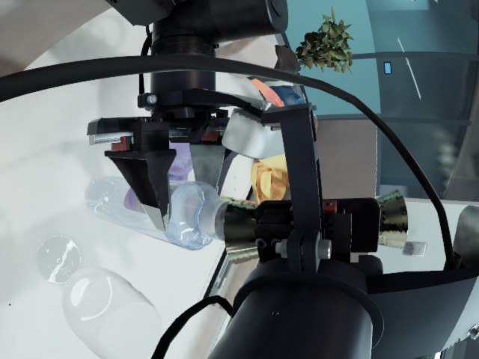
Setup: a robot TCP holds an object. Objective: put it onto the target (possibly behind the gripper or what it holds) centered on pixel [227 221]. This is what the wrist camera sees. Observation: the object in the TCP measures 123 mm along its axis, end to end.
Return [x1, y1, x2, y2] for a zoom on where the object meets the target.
[170, 200, 270, 300]
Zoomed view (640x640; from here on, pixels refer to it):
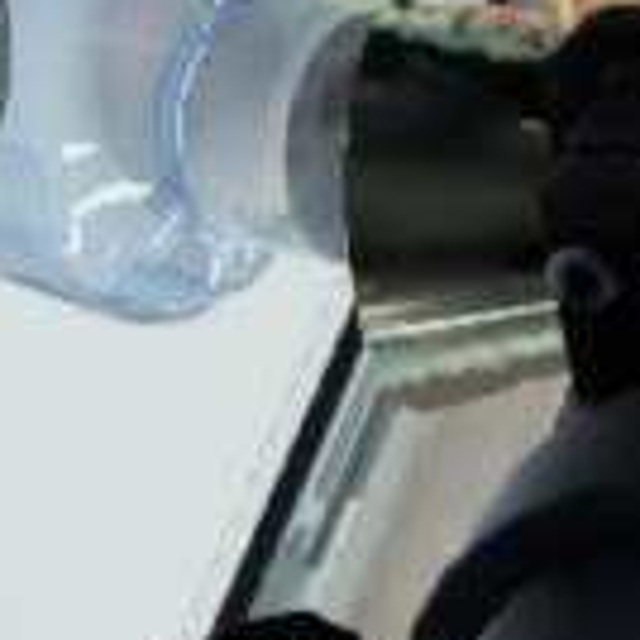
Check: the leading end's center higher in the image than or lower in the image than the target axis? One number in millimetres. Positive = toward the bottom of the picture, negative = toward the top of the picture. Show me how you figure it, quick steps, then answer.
Leading end at (427,199), target at (369,139)
Gap along the axis ≈ 11.6 mm
Pushed straight on, it lands at (350,184)
Its miss has a component of 48.2 px toward the bottom of the picture
Scale that way ≈ 7.82 px/mm
Offset = 48.2 / 7.82 = 6.2 mm
Answer: 6.2
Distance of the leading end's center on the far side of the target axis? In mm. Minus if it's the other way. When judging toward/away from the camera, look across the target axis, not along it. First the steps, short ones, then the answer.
Leading end at (427,199), target at (369,139)
Gap along the axis ≈ 11.6 mm
Pushed straight on, it lands at (350,184)
Its miss has a component of 10.0 px nearer to the camera
Scale that way ≈ 4.45 px/mm
Offset = 10.0 / 4.45 = 2.2 mm
Answer: -2.2
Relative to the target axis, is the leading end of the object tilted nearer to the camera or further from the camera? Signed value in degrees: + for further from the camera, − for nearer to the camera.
-12
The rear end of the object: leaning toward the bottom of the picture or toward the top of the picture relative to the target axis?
up
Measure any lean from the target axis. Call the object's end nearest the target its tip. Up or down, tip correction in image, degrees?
Up 11°
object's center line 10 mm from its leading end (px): (505,197)
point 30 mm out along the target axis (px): (577,173)
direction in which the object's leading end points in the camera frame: [-0.94, 0.09, 0.32]
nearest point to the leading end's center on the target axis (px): (445,152)
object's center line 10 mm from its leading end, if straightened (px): (497,212)
